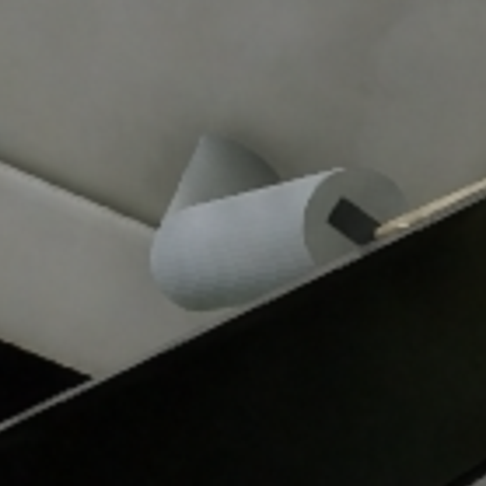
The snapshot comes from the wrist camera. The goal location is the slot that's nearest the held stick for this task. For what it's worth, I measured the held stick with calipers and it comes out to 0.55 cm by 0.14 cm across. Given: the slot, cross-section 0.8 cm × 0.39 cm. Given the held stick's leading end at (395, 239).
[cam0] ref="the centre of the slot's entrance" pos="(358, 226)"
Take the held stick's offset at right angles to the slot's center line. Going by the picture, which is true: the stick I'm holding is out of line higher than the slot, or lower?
lower

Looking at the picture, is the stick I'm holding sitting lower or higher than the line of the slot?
lower

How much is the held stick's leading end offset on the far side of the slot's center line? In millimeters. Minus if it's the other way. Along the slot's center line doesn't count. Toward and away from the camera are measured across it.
2.9

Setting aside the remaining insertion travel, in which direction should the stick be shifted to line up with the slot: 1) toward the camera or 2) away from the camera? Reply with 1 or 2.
1

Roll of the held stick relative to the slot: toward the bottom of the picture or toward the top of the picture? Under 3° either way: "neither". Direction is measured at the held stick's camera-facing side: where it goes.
down

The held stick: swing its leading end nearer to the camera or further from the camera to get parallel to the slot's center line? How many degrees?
Can't tell exactly from this view: probably between 32° nearer and 9° further. I'd look again from closer, or from another side.

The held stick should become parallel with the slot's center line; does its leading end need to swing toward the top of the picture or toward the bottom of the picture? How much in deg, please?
Unclear from this view: probably between 40° up and 0°. A closer look or another angle would help.

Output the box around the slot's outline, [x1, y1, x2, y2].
[325, 195, 391, 258]

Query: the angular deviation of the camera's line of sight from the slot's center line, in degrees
26

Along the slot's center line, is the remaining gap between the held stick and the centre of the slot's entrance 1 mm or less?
no

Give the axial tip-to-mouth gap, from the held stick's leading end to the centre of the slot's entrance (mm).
3.3

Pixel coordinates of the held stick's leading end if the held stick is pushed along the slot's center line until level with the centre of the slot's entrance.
(383, 241)
